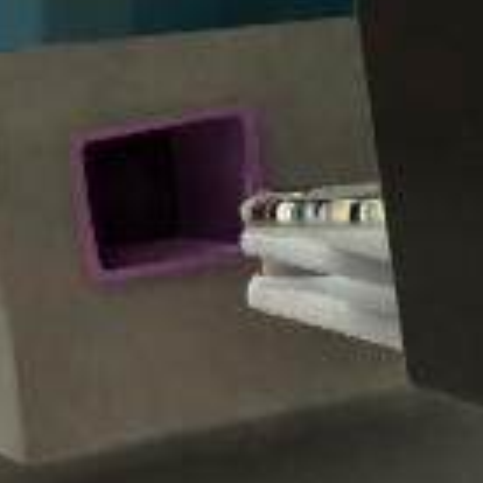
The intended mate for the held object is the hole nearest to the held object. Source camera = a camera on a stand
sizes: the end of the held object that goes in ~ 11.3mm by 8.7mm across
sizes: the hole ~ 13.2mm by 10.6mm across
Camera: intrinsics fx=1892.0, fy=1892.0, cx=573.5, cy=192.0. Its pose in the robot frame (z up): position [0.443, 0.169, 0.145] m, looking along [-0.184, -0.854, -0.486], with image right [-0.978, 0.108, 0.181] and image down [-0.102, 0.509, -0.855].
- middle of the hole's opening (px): (171, 191)
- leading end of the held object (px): (274, 240)
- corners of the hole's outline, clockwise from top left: (79, 133), (243, 114), (258, 246), (96, 272)
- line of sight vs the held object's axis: 30°
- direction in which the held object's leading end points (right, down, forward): [-0.62, -0.03, 0.78]
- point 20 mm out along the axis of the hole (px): (277, 200)
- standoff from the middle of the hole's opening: 19 mm
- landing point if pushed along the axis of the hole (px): (175, 228)
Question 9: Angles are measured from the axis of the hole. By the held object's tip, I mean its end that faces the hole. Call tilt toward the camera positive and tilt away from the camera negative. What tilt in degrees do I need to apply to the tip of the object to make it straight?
-6°
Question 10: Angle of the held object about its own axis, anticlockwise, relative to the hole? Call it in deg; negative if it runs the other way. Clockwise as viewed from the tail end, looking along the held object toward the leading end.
-3
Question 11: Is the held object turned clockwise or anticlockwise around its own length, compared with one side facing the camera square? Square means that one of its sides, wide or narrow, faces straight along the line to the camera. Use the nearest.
anticlockwise
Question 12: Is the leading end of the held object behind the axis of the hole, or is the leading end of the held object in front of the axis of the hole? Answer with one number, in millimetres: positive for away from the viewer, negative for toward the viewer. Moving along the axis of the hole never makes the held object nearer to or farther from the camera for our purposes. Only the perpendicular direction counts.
1
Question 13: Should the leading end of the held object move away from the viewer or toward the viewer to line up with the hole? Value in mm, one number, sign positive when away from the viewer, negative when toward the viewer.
-1
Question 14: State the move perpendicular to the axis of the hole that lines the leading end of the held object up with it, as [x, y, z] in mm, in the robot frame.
[0.6, -1.2, 2.5]
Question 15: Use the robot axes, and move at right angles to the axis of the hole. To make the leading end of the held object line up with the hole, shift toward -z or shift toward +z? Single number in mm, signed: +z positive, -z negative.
2
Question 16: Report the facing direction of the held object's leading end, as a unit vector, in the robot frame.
[0.47, -0.75, -0.46]
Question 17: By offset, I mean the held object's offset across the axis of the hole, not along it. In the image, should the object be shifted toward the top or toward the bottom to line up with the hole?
Toward the top
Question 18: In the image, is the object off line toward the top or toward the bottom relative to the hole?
Toward the bottom
